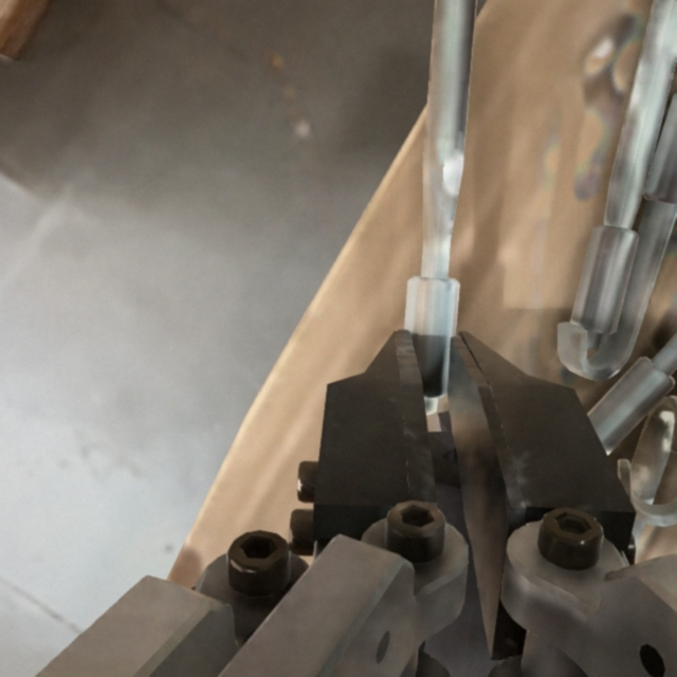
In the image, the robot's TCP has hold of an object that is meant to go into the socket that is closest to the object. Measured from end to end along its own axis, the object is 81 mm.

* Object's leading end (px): [423, 413]
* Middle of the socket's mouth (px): [476, 459]
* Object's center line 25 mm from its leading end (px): [435, 268]
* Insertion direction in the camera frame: [-0.08, 0.98, 0.18]
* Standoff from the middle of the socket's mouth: 0.0058 m
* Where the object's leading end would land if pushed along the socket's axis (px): [420, 445]
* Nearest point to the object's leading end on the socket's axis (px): [479, 425]
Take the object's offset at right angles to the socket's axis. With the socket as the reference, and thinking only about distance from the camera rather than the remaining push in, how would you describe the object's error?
Further from the camera than the target
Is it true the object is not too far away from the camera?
No
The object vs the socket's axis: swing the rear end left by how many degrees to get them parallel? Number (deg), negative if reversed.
-1
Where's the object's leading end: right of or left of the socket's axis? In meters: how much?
Left, 0.0096 m
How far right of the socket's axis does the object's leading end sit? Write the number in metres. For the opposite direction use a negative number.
-0.0096
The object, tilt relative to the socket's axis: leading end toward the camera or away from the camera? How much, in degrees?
Toward, 1 deg
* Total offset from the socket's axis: 0.0103 m
